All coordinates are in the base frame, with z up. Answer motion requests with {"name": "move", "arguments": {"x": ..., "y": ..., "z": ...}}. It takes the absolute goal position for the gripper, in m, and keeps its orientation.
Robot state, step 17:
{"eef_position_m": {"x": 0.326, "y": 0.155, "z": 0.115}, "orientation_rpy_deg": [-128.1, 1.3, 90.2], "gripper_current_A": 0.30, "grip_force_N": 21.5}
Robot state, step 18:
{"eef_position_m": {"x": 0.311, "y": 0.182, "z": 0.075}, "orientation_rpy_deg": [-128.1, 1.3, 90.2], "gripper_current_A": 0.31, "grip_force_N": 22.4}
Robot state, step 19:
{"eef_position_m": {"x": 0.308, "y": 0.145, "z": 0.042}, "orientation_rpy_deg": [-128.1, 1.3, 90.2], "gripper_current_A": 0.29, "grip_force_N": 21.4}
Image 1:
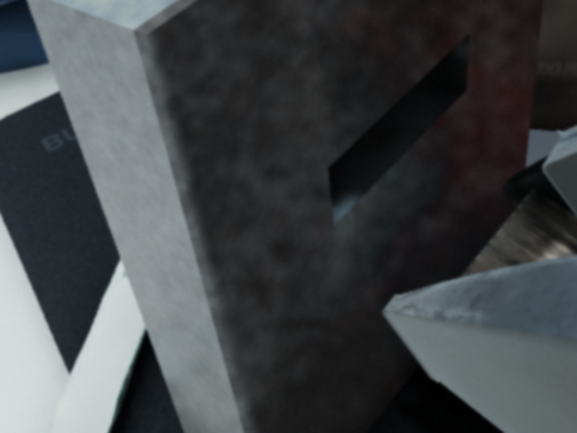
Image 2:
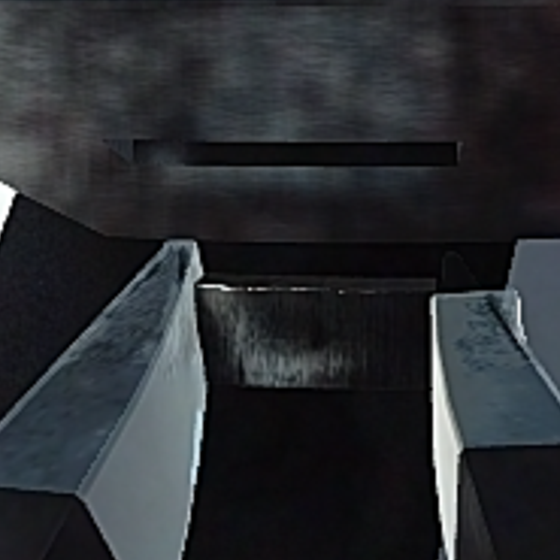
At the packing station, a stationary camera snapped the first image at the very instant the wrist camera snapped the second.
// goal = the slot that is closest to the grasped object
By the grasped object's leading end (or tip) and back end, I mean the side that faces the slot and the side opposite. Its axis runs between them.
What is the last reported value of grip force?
21.4 N
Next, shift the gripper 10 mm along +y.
{"name": "move", "arguments": {"x": 0.308, "y": 0.155, "z": 0.042}}
